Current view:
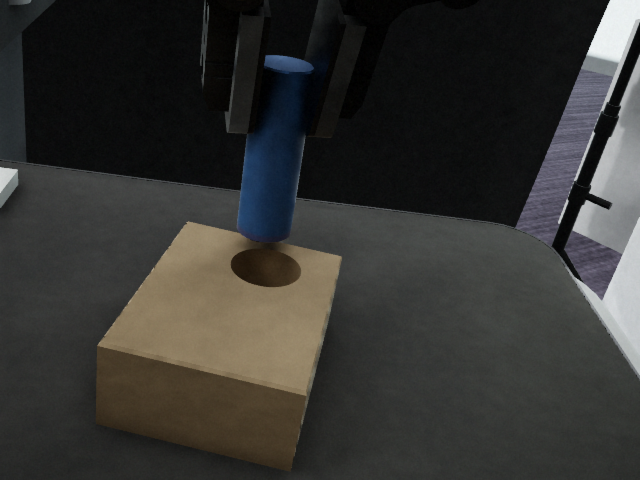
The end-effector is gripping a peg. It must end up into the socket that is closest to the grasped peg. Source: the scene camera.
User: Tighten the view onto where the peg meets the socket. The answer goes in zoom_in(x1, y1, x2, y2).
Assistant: zoom_in(110, 30, 410, 330)
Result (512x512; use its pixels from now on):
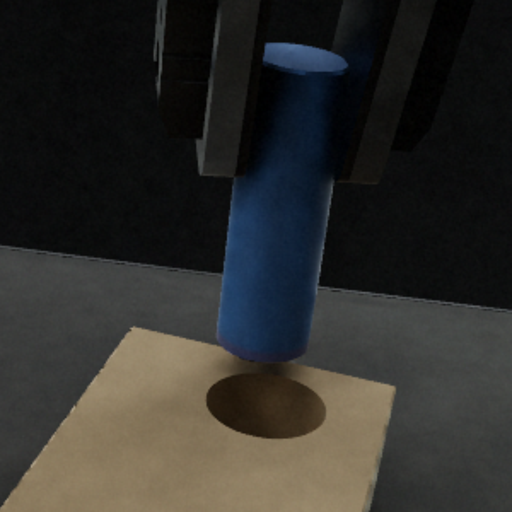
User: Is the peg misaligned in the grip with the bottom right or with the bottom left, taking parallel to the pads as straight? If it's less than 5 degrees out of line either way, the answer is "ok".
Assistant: ok
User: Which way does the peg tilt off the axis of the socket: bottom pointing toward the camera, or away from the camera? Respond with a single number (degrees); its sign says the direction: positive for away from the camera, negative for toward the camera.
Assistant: -1
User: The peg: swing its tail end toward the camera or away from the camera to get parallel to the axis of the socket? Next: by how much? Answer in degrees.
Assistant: 1 degree toward
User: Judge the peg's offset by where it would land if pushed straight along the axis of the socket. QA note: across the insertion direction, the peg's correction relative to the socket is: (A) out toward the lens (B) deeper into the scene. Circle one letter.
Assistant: A
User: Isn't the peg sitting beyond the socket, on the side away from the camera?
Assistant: Yes
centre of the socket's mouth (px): (266, 404)
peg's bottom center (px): (262, 342)
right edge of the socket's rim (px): (326, 413)
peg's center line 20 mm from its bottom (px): (276, 236)
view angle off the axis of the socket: 58 degrees
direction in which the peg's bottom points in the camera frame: [-0.15, 0.87, 0.46]
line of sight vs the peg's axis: 62 degrees
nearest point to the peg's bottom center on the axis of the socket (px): (270, 379)
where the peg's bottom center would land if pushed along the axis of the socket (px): (258, 366)
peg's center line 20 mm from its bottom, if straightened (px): (278, 237)
